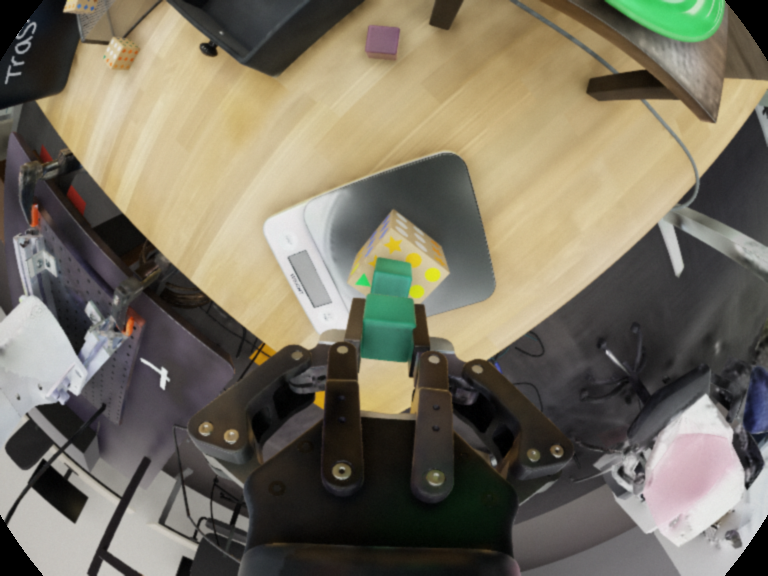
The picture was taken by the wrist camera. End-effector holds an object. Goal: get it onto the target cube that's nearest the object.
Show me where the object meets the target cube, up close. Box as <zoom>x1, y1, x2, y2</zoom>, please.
<zoom>300, 220, 440, 360</zoom>
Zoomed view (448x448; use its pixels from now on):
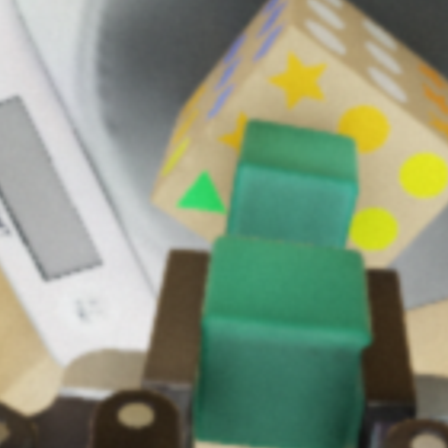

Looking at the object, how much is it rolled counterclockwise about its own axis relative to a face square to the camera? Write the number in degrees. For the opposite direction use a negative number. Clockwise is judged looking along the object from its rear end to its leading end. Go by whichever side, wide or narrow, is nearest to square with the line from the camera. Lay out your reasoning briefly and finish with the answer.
Across its leading end, its midline runs from (207, 291) to (352, 308)
Square to the camera, that would run from (207, 297) to (353, 302)
So it's rolled about 6° clockwise
=> -6

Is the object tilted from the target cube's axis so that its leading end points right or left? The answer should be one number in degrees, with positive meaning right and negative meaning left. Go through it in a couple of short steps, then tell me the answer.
Leading end at (280, 300)
20 mm back along its center line: (278, 372)
If it were straight, that would be at (275, 369)
The difference has a component of 3.4 px right
At about 6.33 px/mm, that's 3.4 / 6.33 = 0.5 mm
Its rear end leans asin(0.5 / 20) = 1° that way, so its leading end points left
=> -1

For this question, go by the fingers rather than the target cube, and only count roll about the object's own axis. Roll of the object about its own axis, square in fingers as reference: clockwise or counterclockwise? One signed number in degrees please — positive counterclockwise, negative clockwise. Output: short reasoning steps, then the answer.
Across its leading end, its midline runs from (207, 291) to (352, 308)
Square in the fingers, that would run from (207, 293) to (353, 306)
So it's rolled about 2° clockwise
=> -2

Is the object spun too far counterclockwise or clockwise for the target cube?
Counterclockwise

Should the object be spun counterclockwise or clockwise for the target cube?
Clockwise

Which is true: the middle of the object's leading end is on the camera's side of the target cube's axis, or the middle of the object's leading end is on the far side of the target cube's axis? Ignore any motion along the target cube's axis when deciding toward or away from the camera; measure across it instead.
Camera's side

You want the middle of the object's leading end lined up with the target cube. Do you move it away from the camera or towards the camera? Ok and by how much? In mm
Away, 5.4 mm

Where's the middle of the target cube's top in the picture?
(288, 229)

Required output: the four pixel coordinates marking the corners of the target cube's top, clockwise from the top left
(237, 164), (360, 186), (335, 289), (219, 269)

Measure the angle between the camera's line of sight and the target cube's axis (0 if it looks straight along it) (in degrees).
30°

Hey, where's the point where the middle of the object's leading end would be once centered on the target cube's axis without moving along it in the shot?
(280, 325)

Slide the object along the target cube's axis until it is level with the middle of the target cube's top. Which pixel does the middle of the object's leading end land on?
(288, 206)

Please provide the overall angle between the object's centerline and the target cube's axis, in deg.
2°
